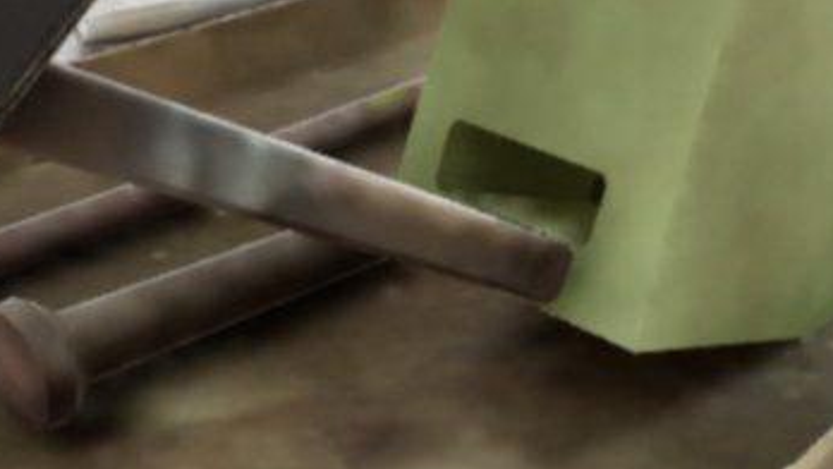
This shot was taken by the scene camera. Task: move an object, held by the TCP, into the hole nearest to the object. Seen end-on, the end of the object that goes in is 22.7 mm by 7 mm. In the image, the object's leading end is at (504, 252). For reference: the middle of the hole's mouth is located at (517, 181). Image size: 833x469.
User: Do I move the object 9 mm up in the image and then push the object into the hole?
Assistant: No. Swing the object's rear end 12° down in the image and 8° towards the camera, pivoting on its leading end. Twist it 3° clockwise, as seen from its rear end. Then make that move, and guide it straight in.

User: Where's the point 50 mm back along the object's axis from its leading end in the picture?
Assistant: (83, 116)

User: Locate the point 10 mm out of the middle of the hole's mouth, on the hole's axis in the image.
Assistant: (460, 174)

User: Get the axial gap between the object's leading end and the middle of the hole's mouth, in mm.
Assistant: 2 mm

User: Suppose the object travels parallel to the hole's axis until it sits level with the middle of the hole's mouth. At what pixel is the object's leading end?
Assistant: (512, 253)

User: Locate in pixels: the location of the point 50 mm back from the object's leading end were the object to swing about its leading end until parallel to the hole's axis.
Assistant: (107, 238)
